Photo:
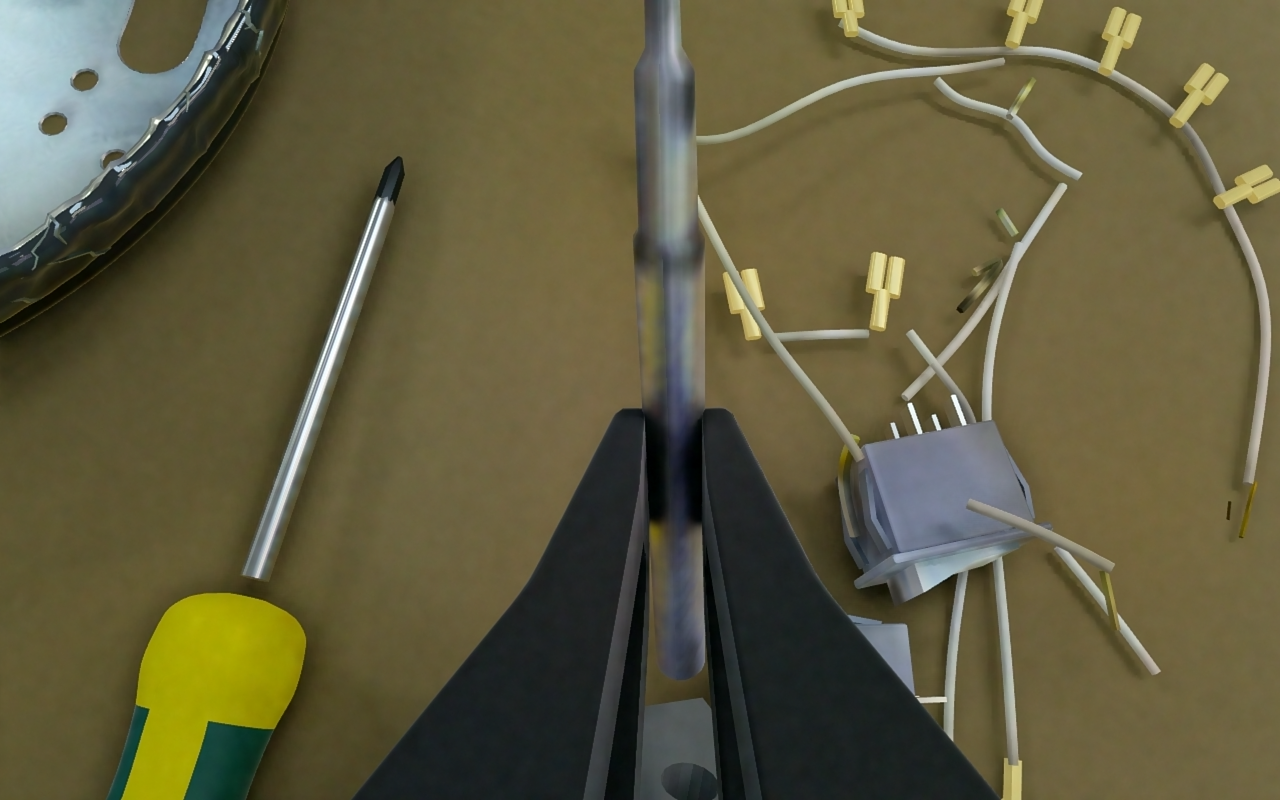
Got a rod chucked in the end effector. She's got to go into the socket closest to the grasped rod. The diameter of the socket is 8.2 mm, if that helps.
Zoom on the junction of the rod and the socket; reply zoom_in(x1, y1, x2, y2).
zoom_in(500, 410, 890, 800)
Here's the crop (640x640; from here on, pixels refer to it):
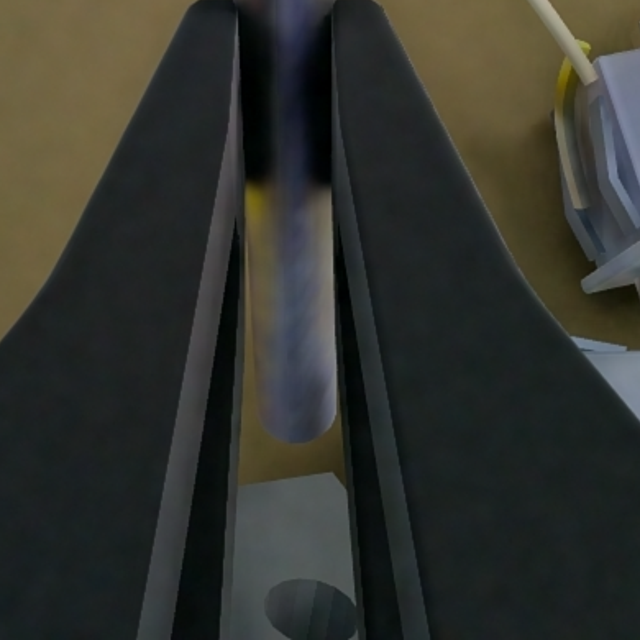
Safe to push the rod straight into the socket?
Not yet. Tilt the rod's back end 6.4 deg right and 23.4 deg to the far side, pivoting on its leading end. Move the rod 4.3 mm right and 9.6 mm to the near side. Then push it straight in.
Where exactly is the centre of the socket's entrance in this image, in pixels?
(311, 611)
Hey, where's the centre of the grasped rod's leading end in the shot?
(296, 415)
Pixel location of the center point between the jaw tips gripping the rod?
(285, 53)
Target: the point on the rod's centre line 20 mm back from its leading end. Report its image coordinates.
(292, 264)
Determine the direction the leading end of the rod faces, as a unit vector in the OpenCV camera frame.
[0.05, 0.79, 0.61]
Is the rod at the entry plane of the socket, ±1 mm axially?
No
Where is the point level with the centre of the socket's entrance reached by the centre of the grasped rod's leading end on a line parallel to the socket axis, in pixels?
(276, 531)
